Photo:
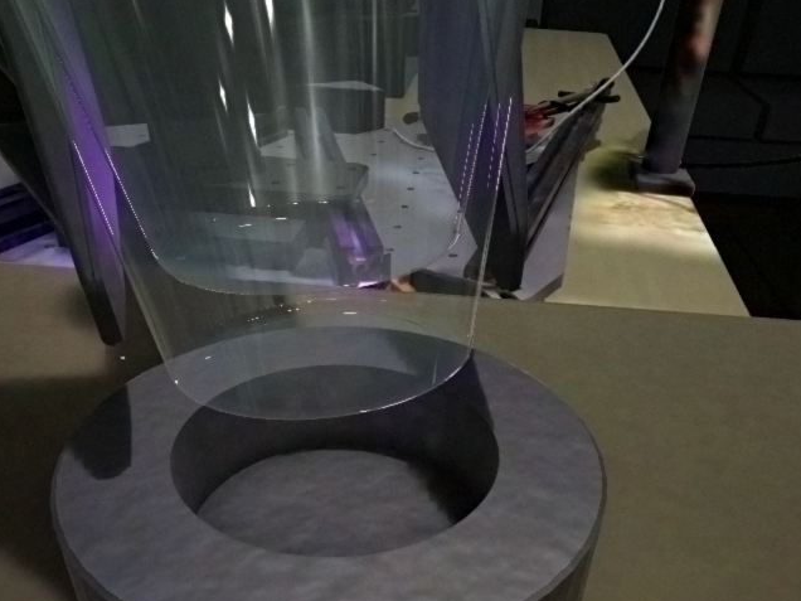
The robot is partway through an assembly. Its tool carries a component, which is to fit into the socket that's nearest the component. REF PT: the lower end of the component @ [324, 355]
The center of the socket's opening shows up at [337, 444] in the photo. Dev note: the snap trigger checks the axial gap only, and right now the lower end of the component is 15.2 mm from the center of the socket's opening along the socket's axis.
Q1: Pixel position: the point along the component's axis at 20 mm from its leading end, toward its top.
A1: [309, 234]
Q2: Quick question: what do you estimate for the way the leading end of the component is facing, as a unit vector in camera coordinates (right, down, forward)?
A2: [0.05, 0.85, 0.52]
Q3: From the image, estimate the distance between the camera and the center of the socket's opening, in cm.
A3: 13.2 cm
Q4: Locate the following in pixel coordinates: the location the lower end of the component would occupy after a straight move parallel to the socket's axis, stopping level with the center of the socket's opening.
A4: [326, 430]
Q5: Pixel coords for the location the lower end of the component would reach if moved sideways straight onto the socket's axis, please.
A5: [335, 368]
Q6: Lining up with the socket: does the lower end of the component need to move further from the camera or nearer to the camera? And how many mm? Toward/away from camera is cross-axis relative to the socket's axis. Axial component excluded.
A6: 5 mm nearer
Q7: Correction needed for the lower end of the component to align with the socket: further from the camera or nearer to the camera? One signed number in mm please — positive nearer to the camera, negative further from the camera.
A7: 5
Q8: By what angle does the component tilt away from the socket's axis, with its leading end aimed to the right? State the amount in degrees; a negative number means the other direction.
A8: 4
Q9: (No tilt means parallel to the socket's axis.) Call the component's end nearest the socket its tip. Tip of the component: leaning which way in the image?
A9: Right
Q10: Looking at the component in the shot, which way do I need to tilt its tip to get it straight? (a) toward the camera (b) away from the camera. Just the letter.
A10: b
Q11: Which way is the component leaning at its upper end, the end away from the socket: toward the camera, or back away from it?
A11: Back away from it
